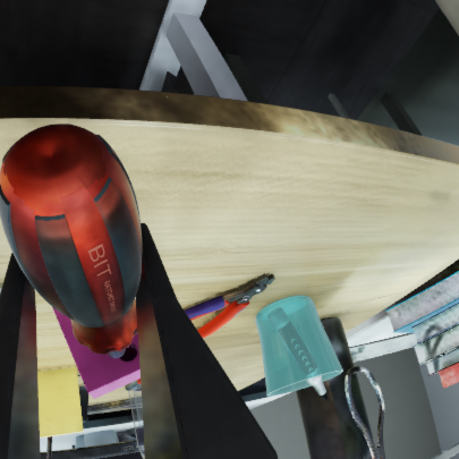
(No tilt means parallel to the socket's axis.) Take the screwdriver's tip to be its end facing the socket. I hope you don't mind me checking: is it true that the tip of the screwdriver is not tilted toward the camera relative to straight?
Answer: Yes
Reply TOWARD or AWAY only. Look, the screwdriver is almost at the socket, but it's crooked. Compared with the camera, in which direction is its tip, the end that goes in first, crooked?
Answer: AWAY
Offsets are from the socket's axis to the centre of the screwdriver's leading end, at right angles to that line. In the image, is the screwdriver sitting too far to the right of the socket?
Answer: No
